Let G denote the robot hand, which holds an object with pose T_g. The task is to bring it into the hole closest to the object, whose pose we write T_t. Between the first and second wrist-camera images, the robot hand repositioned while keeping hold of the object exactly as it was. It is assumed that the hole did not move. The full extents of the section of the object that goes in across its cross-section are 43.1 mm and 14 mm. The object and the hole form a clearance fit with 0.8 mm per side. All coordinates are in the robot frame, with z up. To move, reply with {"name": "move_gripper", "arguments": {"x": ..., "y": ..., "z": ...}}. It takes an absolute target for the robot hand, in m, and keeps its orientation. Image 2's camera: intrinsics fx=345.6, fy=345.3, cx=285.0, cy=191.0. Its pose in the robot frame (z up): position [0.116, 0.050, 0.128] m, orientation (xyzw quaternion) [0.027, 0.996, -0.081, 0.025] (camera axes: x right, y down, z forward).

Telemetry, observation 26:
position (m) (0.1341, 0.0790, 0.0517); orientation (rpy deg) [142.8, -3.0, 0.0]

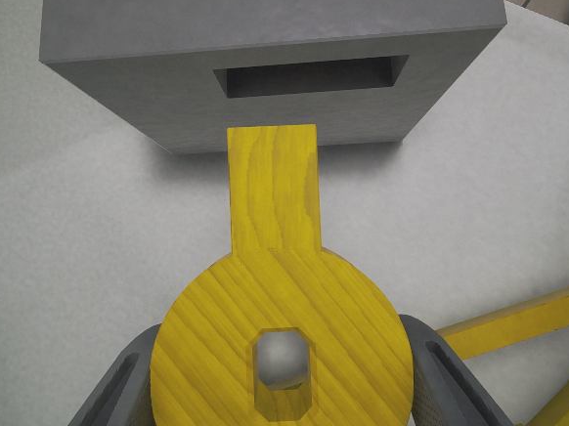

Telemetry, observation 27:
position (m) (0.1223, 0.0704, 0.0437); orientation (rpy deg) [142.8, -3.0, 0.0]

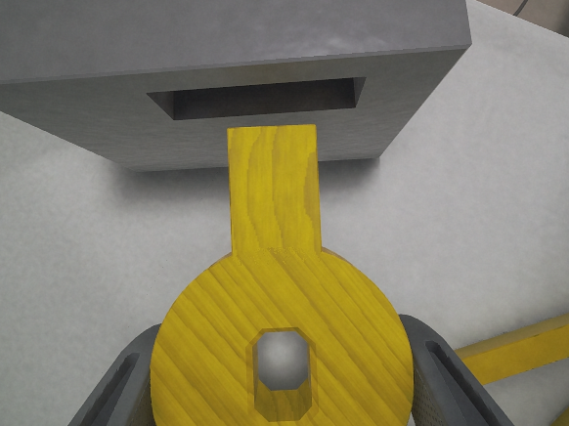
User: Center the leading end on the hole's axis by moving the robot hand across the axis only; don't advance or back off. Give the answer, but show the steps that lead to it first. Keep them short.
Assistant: Now at (0.1223, 0.0704, 0.0437)
Move by (0.0026, 0.0000, 0.0009)
x: 0.1223 + 0.0026 = 0.1249
y: 0.0704 + 0.0000 = 0.0704
z: 0.0437 + 0.0009 = 0.0446
So: {"name": "move_gripper", "arguments": {"x": 0.1249, "y": 0.0704, "z": 0.0446}}

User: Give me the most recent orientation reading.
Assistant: [142.8, -3.0, 0.0]

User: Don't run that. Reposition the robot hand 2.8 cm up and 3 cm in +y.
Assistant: {"name": "move_gripper", "arguments": {"x": 0.1223, "y": 0.1004, "z": 0.0717}}
